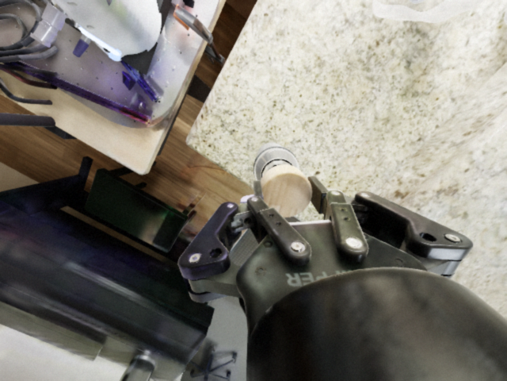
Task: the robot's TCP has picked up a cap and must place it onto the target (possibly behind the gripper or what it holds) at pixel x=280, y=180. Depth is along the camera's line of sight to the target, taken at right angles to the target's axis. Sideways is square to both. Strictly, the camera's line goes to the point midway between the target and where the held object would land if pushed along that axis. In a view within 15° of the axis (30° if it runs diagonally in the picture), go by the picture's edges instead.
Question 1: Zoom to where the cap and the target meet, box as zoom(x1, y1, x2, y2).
zoom(230, 130, 330, 230)
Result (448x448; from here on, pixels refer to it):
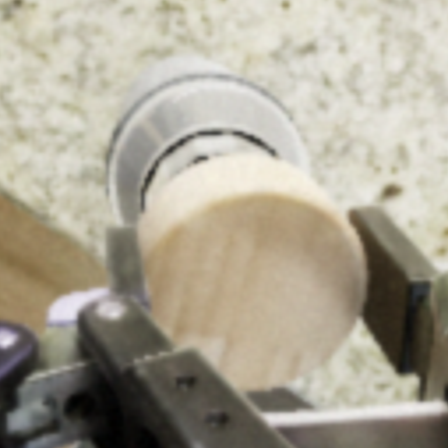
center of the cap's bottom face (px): (234, 253)
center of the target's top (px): (223, 223)
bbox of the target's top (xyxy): [145, 145, 302, 297]
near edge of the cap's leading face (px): (198, 161)
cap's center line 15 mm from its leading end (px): (246, 281)
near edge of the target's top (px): (194, 150)
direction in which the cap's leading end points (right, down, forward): [-0.03, -0.43, 0.90]
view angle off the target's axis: 16°
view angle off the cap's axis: 27°
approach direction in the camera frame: [0.05, -0.31, 0.95]
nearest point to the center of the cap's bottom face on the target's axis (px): (234, 250)
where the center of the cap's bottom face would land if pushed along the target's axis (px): (223, 225)
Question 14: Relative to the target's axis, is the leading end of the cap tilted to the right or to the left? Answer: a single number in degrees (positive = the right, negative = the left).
-1
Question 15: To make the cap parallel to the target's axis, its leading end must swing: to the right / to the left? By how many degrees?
right, 1°
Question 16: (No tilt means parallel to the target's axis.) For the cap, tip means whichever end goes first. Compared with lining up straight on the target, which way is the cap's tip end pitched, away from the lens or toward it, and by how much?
Toward the lens, 8°
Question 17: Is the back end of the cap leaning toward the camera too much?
No
